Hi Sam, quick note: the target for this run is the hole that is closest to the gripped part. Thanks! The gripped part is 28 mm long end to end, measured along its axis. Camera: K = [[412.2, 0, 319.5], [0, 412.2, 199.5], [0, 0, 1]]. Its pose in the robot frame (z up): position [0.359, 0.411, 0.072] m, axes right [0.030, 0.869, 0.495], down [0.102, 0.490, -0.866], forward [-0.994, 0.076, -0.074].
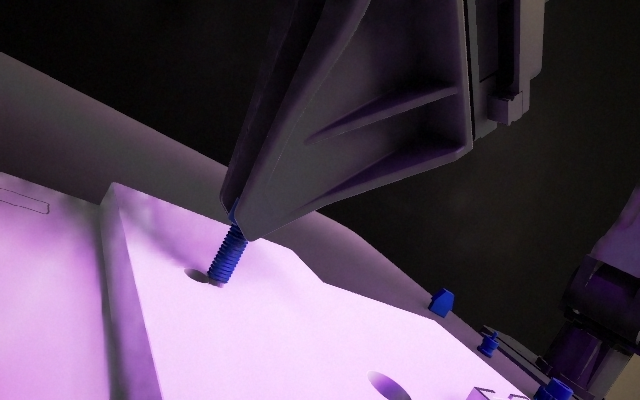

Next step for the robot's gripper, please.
Tilt the gripped part's tail end 2.4° towards the camera, pivoting on its lower end. Move the gripped part 6.3 mm left and 1.0 mm towards the camera. Then slide it straight in.

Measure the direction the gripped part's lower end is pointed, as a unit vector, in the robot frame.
[0.04, 0.03, -1.00]

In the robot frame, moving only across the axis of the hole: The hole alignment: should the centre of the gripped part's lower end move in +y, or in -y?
-y

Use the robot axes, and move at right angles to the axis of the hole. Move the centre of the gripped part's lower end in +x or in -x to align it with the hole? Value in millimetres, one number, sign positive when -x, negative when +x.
-1.5

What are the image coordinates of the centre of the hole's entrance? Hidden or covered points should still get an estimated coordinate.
(196, 275)

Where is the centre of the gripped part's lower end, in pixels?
(217, 277)

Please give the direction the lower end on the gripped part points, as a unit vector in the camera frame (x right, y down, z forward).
[-0.46, 0.89, 0.04]

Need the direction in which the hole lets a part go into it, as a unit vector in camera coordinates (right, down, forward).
[-0.49, 0.87, 0.07]

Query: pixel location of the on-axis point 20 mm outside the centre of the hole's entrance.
(225, 223)

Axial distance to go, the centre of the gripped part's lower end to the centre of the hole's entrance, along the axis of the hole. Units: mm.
1.9 mm

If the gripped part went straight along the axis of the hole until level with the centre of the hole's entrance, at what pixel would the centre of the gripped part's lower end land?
(214, 282)

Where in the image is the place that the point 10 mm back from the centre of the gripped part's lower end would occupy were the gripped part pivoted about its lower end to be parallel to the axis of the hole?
(231, 252)
